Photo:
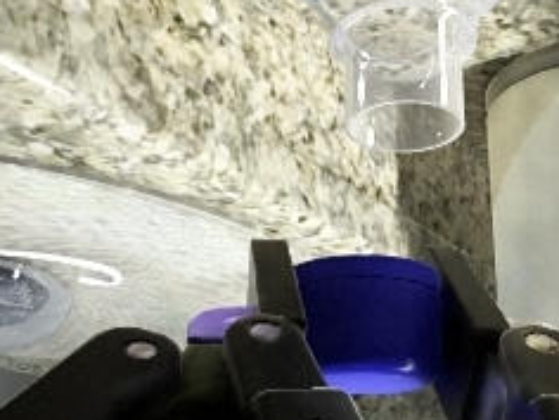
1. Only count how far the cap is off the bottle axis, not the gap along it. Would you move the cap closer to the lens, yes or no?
No

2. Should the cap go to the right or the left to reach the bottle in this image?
The right
